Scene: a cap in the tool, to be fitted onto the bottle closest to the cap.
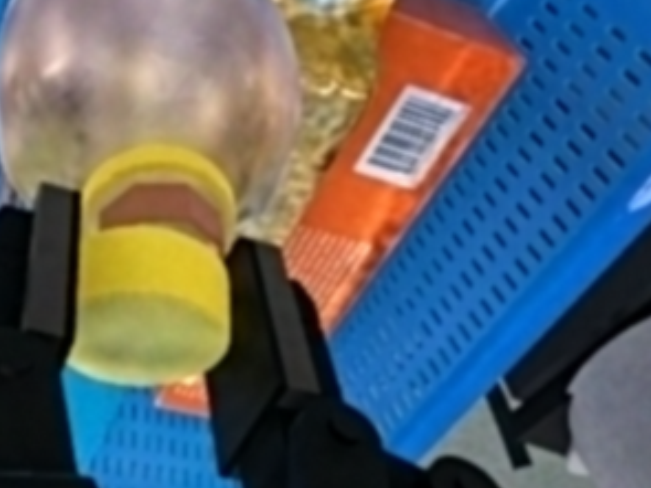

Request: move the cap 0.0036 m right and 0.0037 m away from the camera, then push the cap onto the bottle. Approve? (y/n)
No. Tilt the cap's back end 5 degrees right and 13 degrees toward the camera, pivoting on its leading end. Then make that move, and guide it straight on.
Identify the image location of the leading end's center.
(141, 277)
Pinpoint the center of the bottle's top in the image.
(161, 266)
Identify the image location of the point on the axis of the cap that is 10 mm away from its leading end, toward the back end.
(139, 326)
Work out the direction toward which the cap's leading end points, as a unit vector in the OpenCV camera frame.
[0.02, -0.84, 0.54]
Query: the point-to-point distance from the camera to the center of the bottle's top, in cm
15.2 cm
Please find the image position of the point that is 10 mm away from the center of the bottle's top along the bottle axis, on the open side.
(165, 304)
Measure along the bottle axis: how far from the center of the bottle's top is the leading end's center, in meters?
0.0067 m
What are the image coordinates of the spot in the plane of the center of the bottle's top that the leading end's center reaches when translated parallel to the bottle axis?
(140, 251)
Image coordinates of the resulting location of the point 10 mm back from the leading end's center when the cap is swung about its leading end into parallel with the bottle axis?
(144, 317)
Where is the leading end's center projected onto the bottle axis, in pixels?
(163, 291)
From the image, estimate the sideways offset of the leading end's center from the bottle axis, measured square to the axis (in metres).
0.0052
